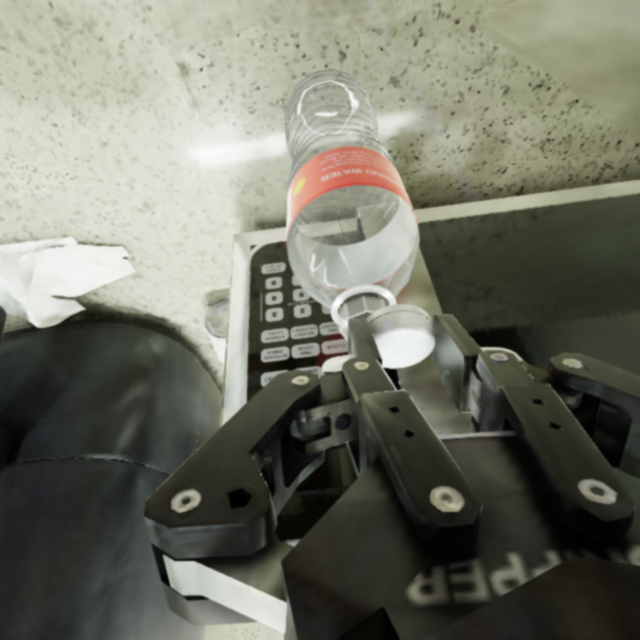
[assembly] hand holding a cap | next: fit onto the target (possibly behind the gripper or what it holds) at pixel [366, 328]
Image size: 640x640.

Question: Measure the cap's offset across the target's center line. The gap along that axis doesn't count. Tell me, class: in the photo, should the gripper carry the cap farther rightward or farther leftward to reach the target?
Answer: It should carry it farther leftward.
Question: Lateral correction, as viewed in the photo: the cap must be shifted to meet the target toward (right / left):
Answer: Left
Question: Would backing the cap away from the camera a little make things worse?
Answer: No
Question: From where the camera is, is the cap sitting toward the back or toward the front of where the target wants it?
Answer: front
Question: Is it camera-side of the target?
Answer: Yes.
